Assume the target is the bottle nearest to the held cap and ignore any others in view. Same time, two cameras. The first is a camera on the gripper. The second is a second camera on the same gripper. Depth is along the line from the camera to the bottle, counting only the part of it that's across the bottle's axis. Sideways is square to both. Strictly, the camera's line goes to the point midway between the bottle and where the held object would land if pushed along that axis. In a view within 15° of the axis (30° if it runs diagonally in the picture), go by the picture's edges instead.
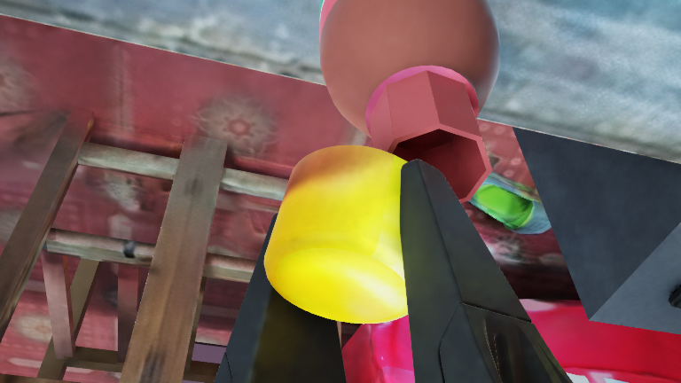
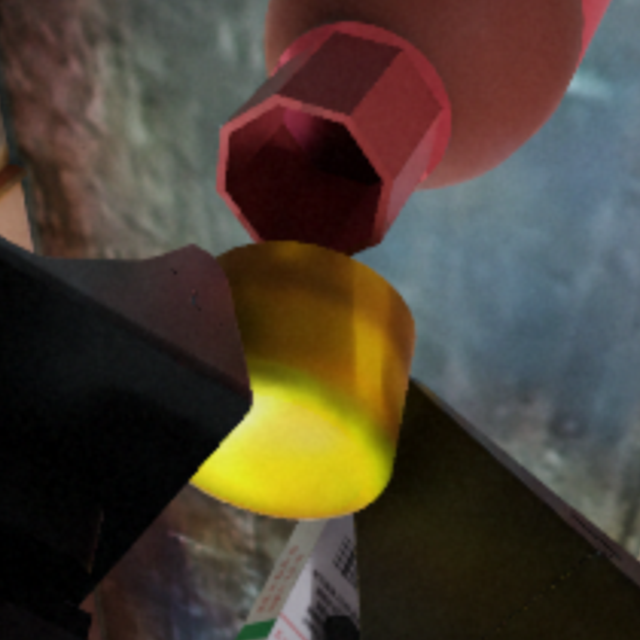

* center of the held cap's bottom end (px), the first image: [362, 190]
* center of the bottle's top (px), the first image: [433, 171]
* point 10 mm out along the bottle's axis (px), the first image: [439, 199]
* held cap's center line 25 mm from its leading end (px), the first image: [342, 281]
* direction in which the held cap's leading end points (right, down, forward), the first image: [0.18, -0.76, 0.63]
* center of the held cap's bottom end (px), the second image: [302, 314]
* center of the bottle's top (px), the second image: [299, 185]
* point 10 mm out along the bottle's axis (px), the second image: [272, 220]
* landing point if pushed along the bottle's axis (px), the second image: [321, 286]
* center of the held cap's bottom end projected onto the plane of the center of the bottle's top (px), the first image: [360, 169]

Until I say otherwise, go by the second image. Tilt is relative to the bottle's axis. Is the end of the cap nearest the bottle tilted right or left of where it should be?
left

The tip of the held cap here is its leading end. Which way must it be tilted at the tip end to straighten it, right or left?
right

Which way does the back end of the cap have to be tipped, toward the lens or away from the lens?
Toward the lens

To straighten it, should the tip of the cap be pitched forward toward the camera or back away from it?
The tip should be pitched back away from the camera.

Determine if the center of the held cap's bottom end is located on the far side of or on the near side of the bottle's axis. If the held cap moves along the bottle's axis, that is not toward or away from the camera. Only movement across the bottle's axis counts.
far side

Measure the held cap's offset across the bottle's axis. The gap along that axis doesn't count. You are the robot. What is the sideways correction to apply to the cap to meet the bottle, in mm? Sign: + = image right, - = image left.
-12 mm

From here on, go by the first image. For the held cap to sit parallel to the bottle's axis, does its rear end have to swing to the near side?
yes

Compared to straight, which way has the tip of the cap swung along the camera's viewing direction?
Toward the camera

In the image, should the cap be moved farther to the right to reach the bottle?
Yes

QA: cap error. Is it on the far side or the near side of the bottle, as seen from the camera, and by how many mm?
Near side, 4 mm
